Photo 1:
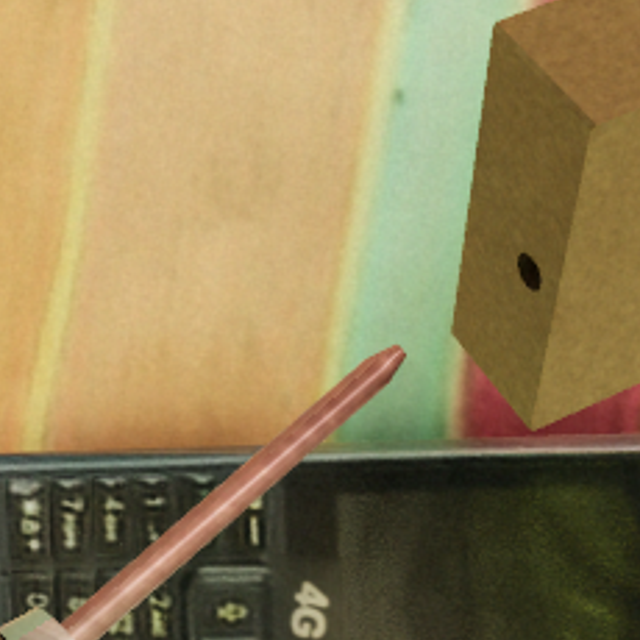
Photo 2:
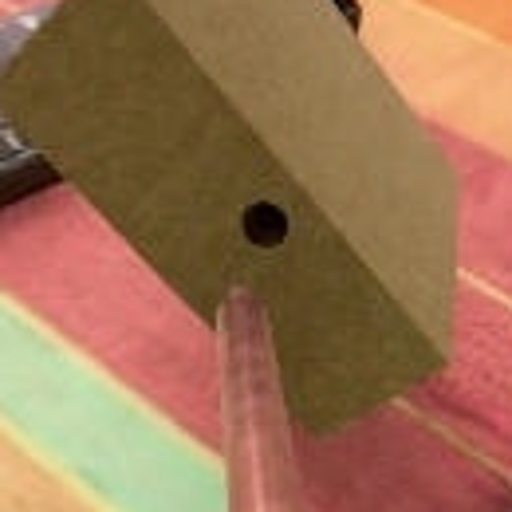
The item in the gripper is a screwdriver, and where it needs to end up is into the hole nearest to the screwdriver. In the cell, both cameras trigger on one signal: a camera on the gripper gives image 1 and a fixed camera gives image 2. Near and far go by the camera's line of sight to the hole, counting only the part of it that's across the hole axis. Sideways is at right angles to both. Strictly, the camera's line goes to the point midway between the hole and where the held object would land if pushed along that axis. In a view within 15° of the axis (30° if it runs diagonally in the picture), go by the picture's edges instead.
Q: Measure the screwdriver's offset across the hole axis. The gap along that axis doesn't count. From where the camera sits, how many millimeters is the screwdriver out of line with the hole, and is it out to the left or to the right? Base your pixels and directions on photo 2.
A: 1 mm, to the right
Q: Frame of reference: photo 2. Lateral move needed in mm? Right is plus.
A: -1 mm
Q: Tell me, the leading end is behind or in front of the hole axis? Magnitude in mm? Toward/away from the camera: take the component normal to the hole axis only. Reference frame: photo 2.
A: in front, 3 mm
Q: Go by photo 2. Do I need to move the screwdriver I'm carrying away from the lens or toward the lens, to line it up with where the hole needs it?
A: I need to move it away from the lens.
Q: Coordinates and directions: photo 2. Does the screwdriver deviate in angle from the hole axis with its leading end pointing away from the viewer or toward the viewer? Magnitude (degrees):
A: away, 10 degrees
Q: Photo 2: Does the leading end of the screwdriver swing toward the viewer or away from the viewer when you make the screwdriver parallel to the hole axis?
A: toward
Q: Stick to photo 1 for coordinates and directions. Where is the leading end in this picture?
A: [400, 350]
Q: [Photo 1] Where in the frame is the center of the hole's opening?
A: [529, 272]
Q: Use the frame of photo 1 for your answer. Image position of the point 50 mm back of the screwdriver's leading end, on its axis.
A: [78, 632]
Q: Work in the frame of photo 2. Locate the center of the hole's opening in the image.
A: [264, 225]
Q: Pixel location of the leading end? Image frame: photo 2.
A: [239, 296]
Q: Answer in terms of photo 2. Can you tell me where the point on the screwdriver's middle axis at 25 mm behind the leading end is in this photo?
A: [263, 492]
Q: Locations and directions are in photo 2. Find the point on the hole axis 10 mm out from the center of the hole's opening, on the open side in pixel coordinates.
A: [242, 267]
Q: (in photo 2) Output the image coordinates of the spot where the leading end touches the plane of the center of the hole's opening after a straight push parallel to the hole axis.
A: [287, 202]
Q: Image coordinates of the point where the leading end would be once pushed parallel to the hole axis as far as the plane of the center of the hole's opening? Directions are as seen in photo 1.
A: [546, 288]
